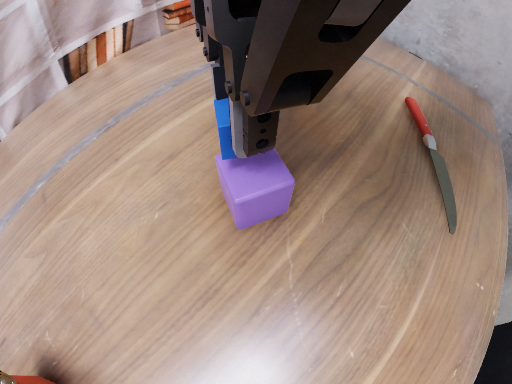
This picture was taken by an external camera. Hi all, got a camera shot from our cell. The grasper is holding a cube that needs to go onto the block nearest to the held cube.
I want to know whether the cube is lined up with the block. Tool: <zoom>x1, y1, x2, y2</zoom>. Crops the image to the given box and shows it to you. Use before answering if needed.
<zoom>170, 70, 330, 230</zoom>
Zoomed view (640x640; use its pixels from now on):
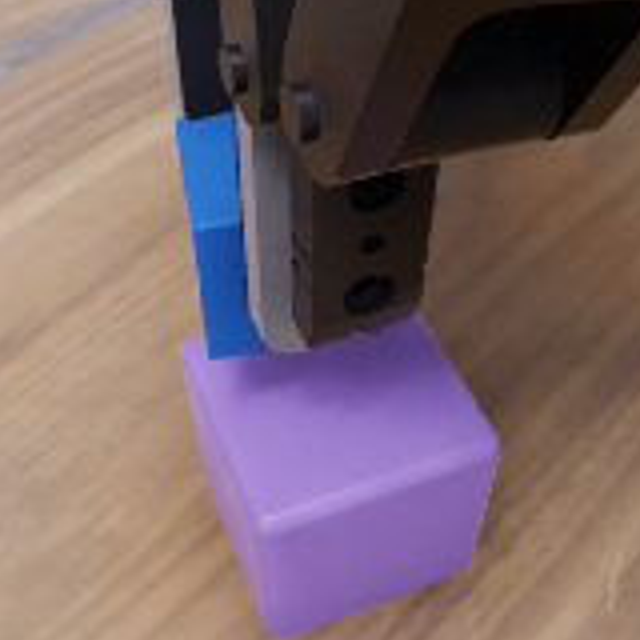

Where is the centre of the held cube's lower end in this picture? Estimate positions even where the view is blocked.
(281, 288)

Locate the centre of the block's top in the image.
(334, 387)

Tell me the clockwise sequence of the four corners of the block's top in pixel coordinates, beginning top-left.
(178, 339), (395, 274), (504, 442), (258, 528)

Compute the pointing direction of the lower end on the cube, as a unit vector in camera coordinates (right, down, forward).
[-0.02, 0.55, 0.84]

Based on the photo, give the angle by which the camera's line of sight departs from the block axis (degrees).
40

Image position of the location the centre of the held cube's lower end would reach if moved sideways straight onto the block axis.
(334, 312)

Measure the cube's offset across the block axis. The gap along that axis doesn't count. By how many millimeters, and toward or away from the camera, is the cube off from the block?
5.5 mm away from the camera.

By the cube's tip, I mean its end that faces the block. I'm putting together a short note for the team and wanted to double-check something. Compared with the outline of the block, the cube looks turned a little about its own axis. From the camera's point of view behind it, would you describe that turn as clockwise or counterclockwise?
Clockwise

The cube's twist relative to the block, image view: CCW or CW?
CW

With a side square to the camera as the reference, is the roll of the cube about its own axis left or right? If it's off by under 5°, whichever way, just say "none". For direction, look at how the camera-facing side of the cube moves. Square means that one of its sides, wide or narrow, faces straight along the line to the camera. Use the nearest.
right

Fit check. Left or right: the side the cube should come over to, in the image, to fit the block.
Right

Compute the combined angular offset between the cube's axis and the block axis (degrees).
1
